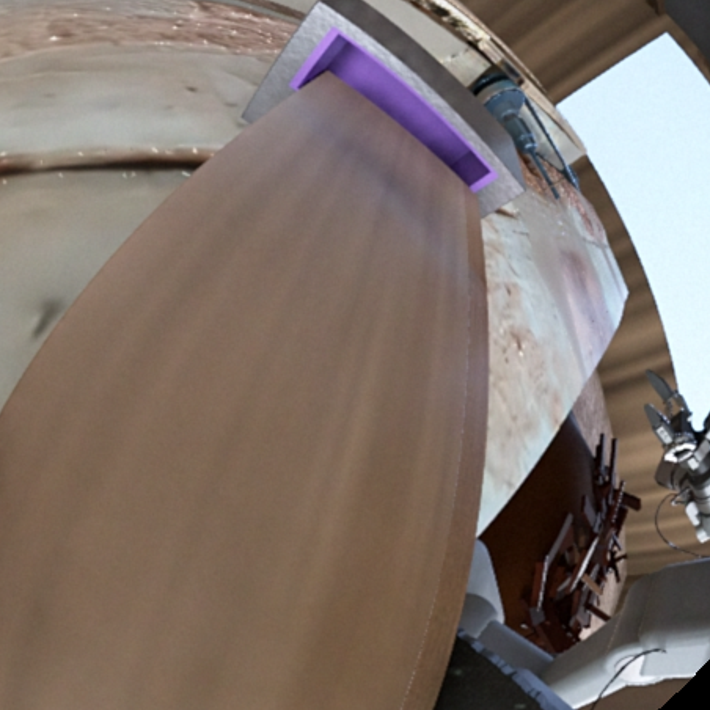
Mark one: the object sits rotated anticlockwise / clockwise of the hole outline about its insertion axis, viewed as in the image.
anticlockwise

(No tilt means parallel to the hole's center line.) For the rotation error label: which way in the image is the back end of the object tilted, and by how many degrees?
Right, 2°

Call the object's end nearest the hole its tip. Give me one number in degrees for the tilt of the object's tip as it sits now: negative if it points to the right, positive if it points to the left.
+2°

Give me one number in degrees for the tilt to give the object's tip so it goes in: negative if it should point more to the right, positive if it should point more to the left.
-2°

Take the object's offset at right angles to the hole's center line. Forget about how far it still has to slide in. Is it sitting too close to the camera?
No

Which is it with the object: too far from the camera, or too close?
Too far from the camera, 14.1 mm.

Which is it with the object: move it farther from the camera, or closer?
Move it closer to the camera, 14.1 mm.

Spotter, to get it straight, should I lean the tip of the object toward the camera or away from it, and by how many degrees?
Toward the camera, 4°

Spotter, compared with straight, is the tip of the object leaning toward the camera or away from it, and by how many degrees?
Away from the camera, 4°

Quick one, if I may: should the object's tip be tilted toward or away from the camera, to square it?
Toward
